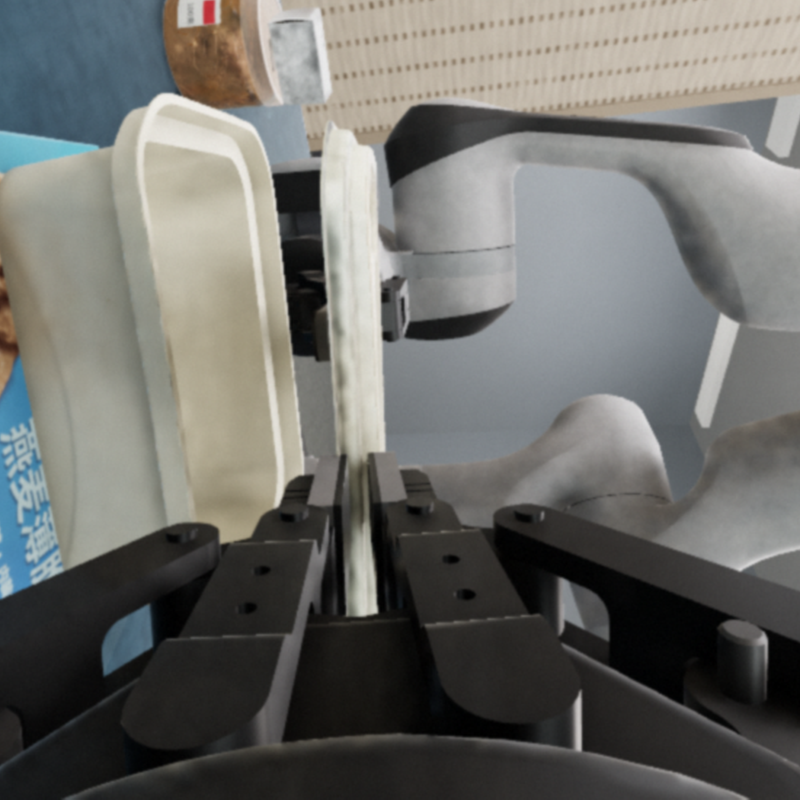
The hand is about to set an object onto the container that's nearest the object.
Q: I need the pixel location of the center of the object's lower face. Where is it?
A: x=349, y=418
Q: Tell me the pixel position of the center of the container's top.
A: x=248, y=363
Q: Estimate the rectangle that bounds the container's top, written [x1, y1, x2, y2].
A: [124, 72, 309, 703]
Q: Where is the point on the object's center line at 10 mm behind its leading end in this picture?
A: x=378, y=417
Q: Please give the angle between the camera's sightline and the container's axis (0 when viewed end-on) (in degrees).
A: 71.0°
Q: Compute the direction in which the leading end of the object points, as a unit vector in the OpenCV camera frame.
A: [-1.00, 0.03, 0.00]
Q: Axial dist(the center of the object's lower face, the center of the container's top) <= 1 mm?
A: No
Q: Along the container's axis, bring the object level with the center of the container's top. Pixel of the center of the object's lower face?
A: x=239, y=422
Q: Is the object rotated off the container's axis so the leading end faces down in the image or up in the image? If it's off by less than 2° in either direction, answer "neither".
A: neither
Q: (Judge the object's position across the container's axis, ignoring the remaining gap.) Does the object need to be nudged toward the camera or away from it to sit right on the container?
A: Away from it
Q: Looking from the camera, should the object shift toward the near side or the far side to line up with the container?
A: Far side
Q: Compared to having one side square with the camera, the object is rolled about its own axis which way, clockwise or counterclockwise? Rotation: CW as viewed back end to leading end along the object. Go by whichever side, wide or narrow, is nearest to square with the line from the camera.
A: Counterclockwise
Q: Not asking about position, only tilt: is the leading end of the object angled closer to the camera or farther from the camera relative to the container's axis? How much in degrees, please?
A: Closer, 6.3°
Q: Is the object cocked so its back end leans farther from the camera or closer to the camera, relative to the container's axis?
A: Farther
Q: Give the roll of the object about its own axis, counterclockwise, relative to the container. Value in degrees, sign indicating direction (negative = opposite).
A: -1.6
